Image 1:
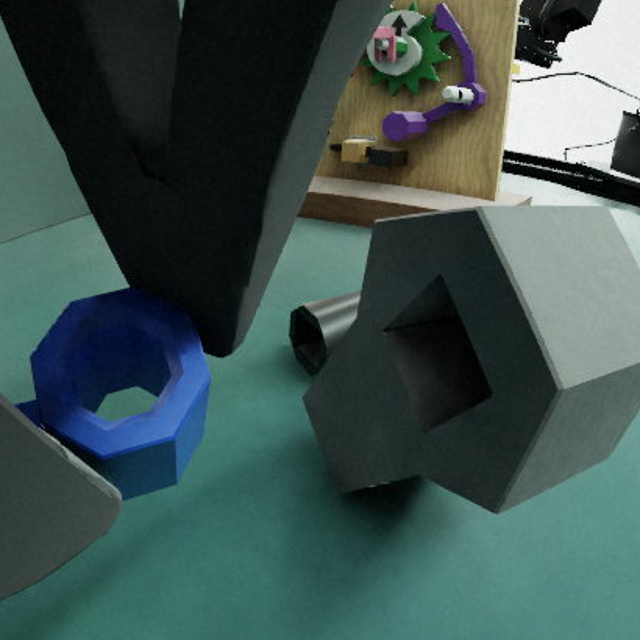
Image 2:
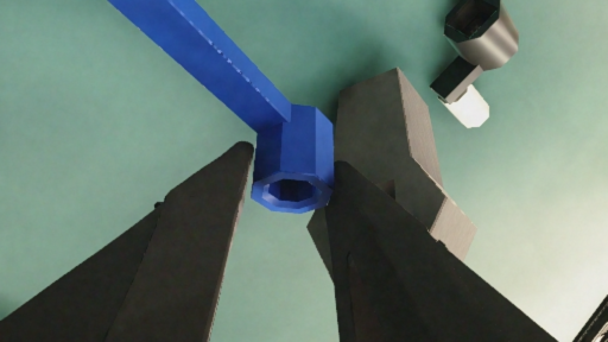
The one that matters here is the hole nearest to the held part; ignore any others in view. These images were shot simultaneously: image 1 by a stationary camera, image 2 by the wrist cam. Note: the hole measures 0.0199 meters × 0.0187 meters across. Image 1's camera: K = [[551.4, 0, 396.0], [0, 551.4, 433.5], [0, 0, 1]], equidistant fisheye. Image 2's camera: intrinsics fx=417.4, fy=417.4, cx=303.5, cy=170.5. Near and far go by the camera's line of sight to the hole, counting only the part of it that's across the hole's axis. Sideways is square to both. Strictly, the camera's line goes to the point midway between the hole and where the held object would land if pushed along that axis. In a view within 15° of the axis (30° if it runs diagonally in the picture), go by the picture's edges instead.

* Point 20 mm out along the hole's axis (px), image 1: (311, 390)
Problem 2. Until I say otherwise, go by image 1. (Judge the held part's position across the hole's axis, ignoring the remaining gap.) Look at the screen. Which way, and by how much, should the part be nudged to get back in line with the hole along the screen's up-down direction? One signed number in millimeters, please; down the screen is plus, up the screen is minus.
+4.7 mm
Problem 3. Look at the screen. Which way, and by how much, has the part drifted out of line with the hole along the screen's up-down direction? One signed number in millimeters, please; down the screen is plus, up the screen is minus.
-4.7 mm
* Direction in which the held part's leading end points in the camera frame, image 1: [0.85, -0.27, 0.45]
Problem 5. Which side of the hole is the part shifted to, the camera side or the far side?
The camera side, 2.6 mm.
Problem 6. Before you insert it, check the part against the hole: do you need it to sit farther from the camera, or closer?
Farther
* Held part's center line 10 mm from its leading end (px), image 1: (117, 403)
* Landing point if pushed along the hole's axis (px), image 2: (379, 222)
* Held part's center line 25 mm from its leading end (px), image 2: (247, 123)
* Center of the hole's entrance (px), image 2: (368, 213)
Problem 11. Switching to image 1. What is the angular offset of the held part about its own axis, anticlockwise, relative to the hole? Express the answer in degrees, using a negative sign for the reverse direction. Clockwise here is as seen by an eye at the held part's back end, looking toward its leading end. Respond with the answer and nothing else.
5
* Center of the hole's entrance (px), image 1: (431, 359)
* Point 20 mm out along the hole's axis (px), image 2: (334, 189)
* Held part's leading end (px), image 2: (314, 176)
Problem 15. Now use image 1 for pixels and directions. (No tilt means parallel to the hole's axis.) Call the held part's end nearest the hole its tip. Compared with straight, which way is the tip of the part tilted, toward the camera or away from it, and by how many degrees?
Toward the camera, 3°
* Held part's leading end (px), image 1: (197, 382)
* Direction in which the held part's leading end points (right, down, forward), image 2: [0.58, 0.46, 0.68]
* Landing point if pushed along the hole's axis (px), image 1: (434, 326)
